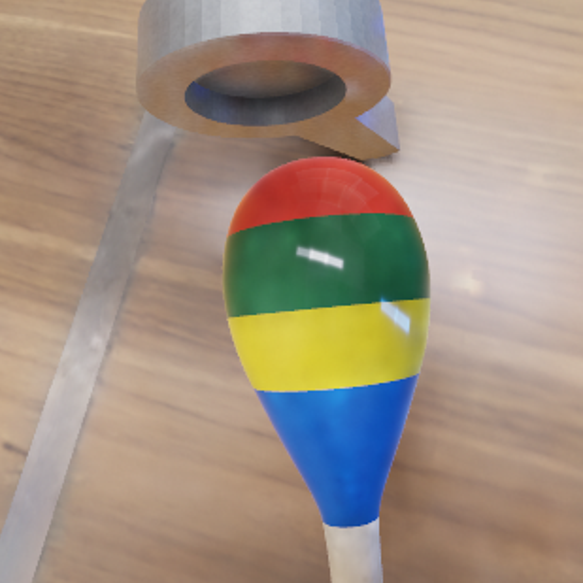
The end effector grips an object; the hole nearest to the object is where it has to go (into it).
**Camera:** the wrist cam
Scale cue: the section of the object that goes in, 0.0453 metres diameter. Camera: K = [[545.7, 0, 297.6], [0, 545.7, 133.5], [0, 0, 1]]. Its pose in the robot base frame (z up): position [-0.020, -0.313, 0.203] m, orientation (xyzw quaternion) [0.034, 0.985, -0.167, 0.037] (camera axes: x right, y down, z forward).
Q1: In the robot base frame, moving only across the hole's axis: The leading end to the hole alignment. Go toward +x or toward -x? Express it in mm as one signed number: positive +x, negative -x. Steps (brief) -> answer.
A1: Move to the right ≈ -13.0 mm, along [-1.00, -0.02, -0.08]
Move further from the camera ≈ 5.3 mm, along [0.08, 0.00, -1.00]
x: -13.0 × -1.0 + 5.3 × 0.08 = 13.4 mm
=> 13.4
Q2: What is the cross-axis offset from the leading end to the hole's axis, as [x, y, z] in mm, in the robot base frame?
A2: [13.4, 0.2, -4.3]
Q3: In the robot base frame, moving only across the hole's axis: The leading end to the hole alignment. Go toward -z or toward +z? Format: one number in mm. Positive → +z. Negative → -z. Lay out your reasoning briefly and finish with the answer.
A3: Move to the right ≈ -13.0 mm, along [-1.00, -0.02, -0.08]
Move further from the camera ≈ 5.3 mm, along [0.08, 0.00, -1.00]
z: -13.0 × -0.08 + 5.3 × -1.0 = -4.3 mm
=> -4.3
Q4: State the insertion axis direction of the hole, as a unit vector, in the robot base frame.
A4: [0.02, -1.00, 0.00]
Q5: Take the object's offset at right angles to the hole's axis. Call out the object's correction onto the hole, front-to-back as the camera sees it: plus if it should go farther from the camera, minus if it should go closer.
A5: +5.3 mm
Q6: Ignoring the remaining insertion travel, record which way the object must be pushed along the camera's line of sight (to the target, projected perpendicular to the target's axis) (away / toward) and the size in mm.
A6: Away, 5.3 mm
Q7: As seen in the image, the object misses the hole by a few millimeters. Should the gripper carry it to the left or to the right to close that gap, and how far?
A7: To the left, 13.0 mm
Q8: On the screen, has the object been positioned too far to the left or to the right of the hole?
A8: It has been positioned too far to the right.
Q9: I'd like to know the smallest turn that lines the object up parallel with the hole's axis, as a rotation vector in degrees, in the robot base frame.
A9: [1, 0, -1]
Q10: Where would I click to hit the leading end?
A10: (313, 162)
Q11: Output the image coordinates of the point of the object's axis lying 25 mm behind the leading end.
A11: (322, 248)
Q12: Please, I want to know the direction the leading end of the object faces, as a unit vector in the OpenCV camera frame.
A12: [-0.09, -0.94, 0.32]
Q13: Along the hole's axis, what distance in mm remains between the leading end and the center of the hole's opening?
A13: 24.3 mm
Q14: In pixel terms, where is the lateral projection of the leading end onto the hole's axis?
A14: (270, 170)
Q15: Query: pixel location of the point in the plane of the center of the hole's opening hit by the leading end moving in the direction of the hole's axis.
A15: (306, 87)
